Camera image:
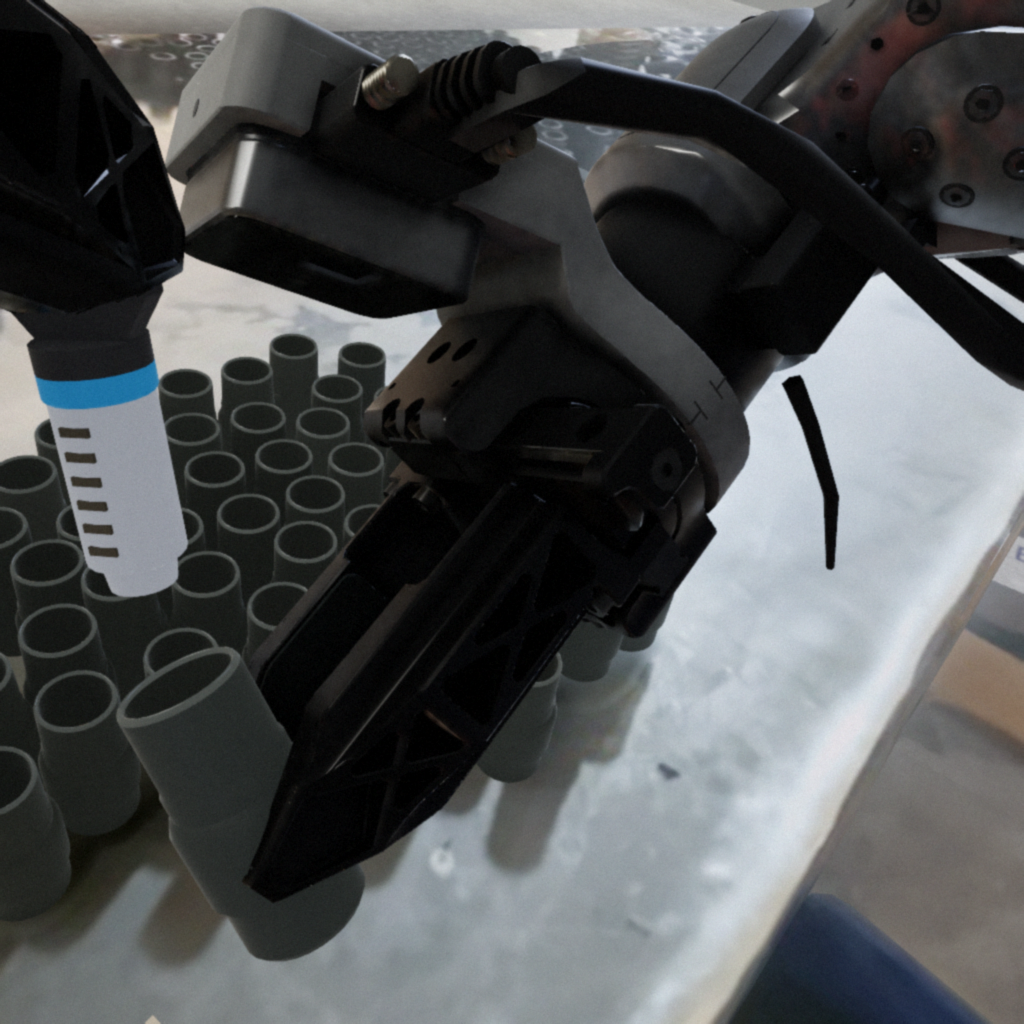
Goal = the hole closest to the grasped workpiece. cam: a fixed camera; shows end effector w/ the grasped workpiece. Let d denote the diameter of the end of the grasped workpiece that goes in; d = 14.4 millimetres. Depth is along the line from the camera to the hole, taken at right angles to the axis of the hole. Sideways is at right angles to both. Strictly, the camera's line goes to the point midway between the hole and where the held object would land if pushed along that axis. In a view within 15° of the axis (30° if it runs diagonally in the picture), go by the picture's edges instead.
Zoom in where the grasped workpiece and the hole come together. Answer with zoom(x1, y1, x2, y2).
zoom(0, 260, 620, 880)
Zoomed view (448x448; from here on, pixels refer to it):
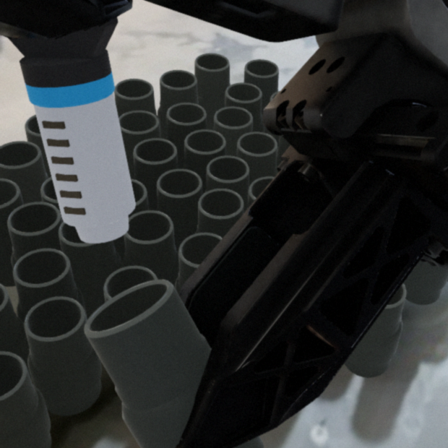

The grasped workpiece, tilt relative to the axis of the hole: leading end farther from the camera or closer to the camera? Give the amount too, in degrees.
12.8 deg farther

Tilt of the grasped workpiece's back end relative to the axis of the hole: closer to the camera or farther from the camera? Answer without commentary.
closer

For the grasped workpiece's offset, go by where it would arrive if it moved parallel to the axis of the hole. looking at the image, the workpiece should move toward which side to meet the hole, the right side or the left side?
the left side

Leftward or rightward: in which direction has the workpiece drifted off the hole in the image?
Rightward

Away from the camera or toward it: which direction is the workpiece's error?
Toward the camera.

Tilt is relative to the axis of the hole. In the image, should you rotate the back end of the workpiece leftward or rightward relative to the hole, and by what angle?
Leftward, 14.4°
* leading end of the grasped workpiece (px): (104, 231)
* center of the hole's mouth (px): (128, 305)
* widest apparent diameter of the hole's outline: 89 px
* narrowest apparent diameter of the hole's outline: 28 px
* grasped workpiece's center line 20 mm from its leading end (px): (84, 144)
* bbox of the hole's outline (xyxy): [88, 280, 166, 331]
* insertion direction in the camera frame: [0.36, 0.87, 0.33]
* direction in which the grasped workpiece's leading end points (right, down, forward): [0.04, 0.91, 0.41]
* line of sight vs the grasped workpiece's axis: 64.6 deg
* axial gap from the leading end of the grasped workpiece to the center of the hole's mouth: 18 mm
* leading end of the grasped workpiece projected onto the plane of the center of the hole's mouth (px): (144, 300)
